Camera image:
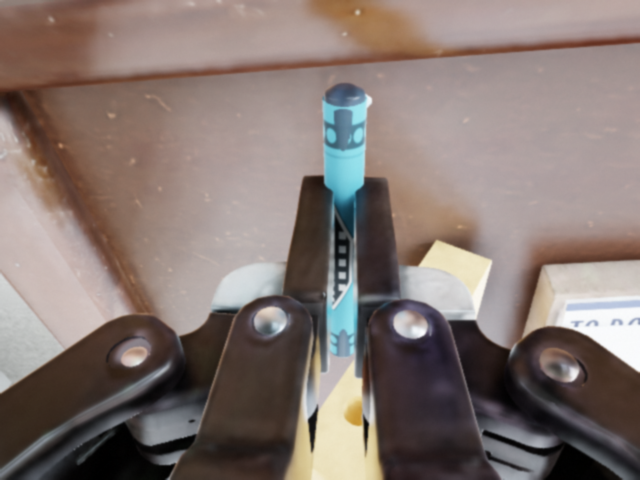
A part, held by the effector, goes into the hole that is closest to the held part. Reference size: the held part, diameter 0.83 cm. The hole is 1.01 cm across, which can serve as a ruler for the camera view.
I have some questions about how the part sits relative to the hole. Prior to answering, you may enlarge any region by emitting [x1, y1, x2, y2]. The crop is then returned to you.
[210, 260, 430, 480]
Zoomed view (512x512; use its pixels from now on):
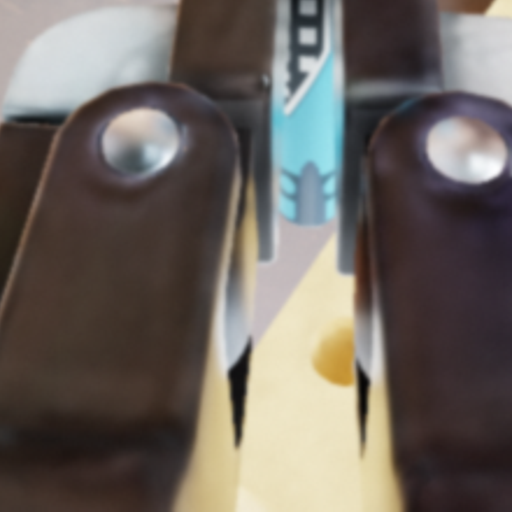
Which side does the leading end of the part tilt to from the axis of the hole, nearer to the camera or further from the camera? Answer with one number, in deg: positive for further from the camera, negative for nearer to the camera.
-4
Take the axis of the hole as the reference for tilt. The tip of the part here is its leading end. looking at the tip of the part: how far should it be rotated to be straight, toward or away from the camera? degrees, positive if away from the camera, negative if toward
+4°
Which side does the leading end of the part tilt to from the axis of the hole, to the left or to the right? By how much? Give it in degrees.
left, 2°
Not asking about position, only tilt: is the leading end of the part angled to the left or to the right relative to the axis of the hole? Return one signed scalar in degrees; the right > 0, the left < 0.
-2
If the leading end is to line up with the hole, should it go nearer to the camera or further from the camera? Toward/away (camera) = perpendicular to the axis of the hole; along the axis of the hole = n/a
nearer
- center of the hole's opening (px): (345, 350)
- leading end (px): (308, 209)
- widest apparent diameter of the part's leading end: 62 px
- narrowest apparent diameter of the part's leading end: 50 px
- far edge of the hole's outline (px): (344, 316)
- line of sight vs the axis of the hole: 27°
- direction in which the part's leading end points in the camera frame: [0.02, 0.78, 0.63]
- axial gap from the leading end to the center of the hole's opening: 29.3 mm
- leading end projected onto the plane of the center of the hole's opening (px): (313, 328)
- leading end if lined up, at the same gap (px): (345, 233)
